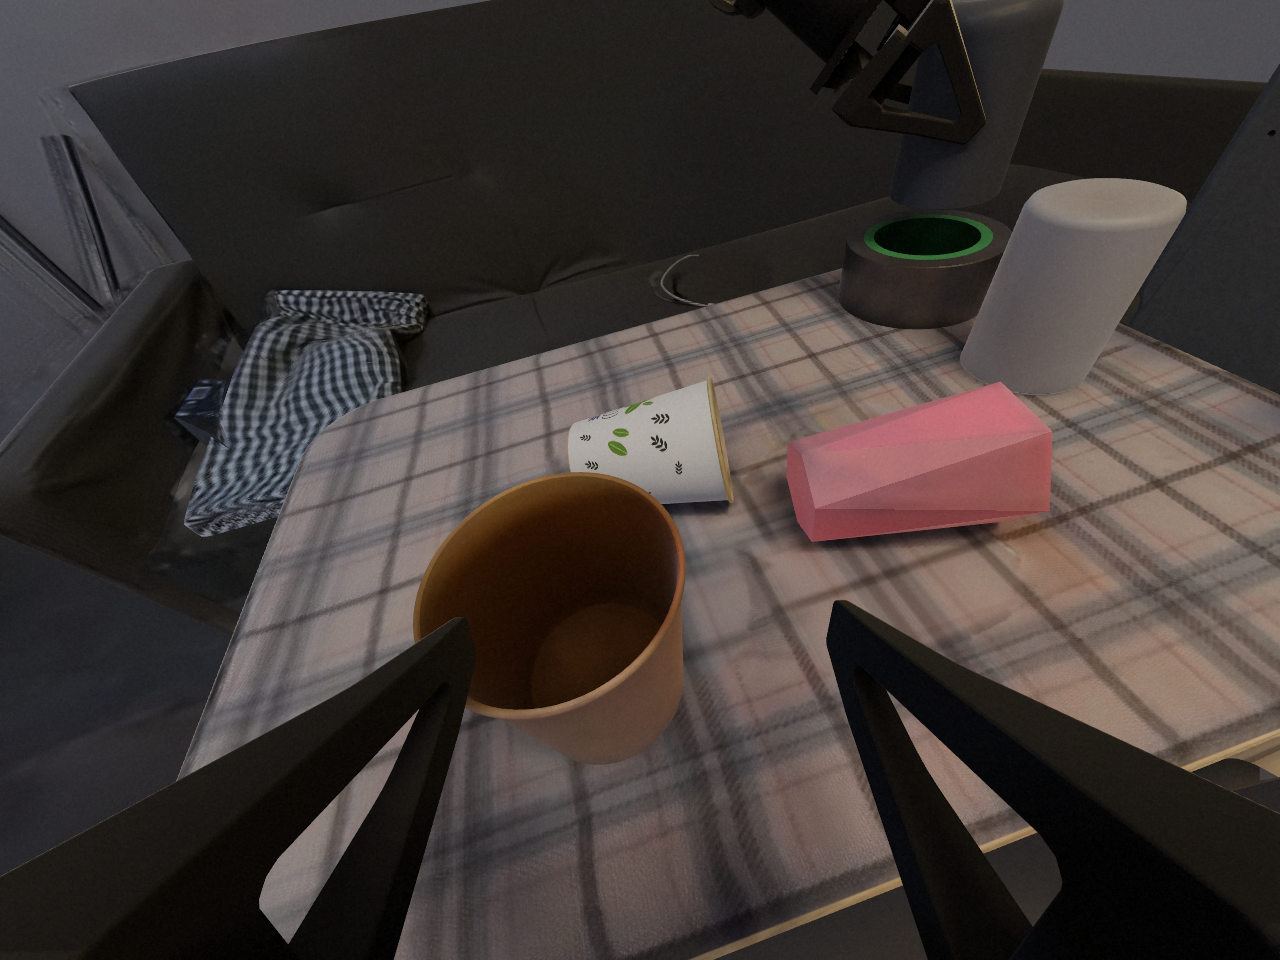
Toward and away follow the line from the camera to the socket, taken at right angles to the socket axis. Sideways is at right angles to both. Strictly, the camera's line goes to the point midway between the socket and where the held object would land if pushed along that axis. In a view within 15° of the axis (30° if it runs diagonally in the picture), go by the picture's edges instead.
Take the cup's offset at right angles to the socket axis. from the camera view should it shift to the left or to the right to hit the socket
to the left

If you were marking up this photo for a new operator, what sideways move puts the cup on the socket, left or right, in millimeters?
Left, 3.1 mm
